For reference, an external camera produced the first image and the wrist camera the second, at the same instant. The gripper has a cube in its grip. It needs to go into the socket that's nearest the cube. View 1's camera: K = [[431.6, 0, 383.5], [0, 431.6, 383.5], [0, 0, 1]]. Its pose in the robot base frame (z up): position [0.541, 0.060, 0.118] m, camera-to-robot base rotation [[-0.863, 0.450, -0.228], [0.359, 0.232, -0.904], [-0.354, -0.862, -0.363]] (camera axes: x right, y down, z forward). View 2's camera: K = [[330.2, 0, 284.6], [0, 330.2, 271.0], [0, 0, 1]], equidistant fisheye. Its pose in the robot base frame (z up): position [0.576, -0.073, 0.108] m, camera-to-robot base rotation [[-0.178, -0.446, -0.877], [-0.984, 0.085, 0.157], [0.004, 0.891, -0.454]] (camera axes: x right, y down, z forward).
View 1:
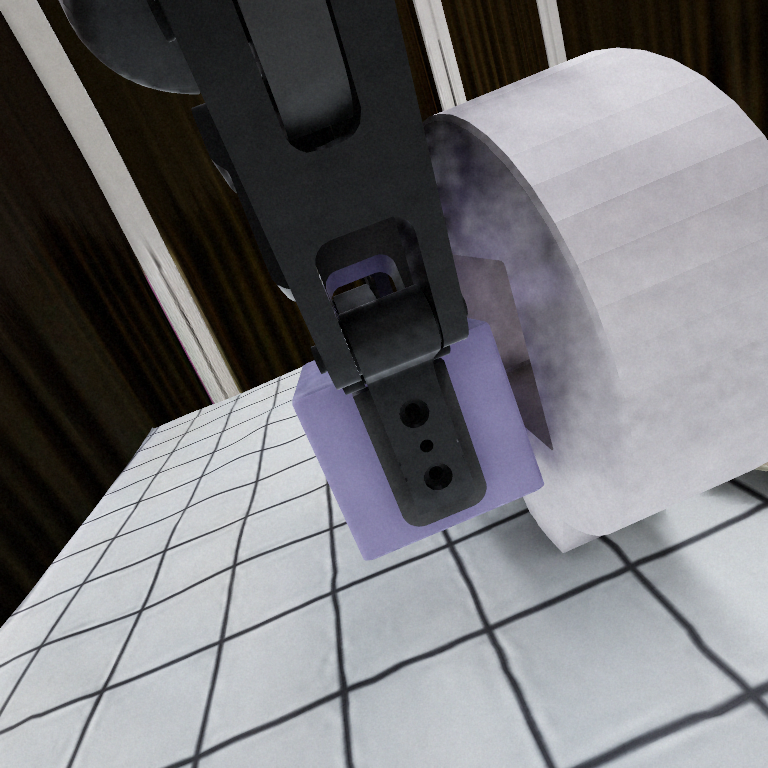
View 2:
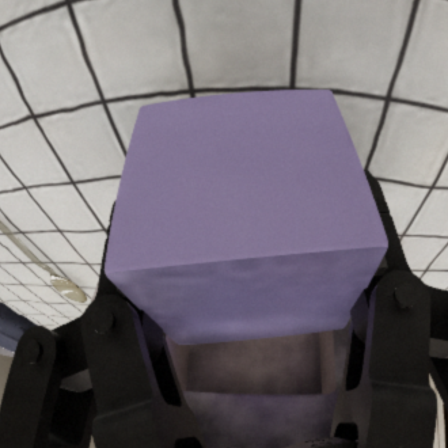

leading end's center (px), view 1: (484, 386)
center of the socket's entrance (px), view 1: (486, 339)
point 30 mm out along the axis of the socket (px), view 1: (390, 380)
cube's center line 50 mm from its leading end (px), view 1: (331, 452)
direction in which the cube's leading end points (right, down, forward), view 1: [0.92, -0.39, 0.03]
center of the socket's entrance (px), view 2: (248, 315)
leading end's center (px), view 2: (254, 269)
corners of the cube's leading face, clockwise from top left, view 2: (180, 219), (318, 206), (344, 330), (177, 346)
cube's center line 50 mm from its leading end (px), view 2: (242, 152)
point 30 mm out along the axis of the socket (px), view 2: (240, 272)
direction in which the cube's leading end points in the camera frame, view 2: [-0.03, 0.46, 0.89]
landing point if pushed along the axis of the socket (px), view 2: (254, 275)
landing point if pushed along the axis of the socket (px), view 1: (497, 380)

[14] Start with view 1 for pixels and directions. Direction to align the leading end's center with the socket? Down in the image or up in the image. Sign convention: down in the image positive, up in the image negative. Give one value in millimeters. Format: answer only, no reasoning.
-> -12.4

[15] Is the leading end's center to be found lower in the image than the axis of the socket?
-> yes

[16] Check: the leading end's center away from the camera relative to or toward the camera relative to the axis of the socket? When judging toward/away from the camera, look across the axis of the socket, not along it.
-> away

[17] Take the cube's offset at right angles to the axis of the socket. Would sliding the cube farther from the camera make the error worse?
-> Yes

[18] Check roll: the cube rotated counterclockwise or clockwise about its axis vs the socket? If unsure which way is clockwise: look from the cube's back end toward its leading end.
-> counterclockwise

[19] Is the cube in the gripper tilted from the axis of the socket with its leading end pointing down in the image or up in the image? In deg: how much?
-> 0 deg

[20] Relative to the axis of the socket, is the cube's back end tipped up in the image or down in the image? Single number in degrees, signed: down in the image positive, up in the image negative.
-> 0
